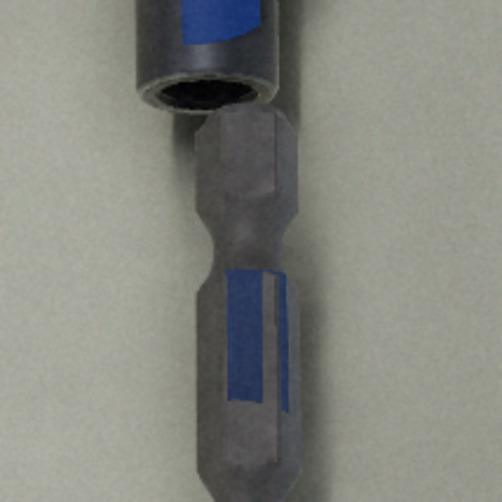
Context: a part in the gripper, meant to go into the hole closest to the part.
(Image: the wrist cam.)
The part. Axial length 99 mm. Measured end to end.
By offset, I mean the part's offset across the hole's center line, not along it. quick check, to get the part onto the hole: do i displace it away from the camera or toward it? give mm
away from the camera, 5.1 mm
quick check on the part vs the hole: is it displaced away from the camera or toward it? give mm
toward the camera, 5.1 mm
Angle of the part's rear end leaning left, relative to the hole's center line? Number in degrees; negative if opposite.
0
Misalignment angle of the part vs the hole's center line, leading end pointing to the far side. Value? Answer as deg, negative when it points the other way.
13
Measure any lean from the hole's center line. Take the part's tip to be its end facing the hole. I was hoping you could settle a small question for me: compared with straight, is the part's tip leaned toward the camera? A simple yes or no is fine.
No
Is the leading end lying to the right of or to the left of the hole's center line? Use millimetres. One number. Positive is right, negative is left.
2.7
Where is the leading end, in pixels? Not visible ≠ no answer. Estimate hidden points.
(246, 120)
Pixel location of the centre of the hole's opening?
(207, 95)
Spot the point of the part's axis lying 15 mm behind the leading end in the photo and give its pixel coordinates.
(248, 326)
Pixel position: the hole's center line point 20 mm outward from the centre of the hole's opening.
(211, 374)
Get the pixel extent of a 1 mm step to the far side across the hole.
4.0
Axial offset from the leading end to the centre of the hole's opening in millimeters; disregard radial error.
3.2 mm
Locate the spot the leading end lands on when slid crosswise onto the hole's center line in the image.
(208, 140)
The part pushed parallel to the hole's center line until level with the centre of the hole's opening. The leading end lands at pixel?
(245, 73)
